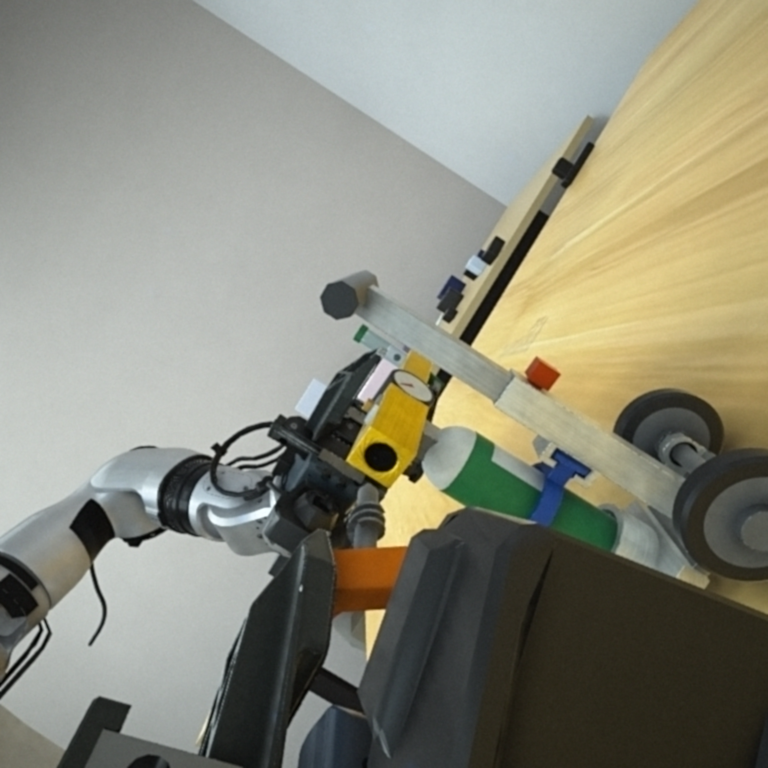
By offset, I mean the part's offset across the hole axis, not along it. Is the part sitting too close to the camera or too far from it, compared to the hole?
Too far
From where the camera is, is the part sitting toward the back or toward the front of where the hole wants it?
back
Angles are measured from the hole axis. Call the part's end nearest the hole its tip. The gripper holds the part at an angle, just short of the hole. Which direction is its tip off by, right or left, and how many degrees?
Left, 10 degrees
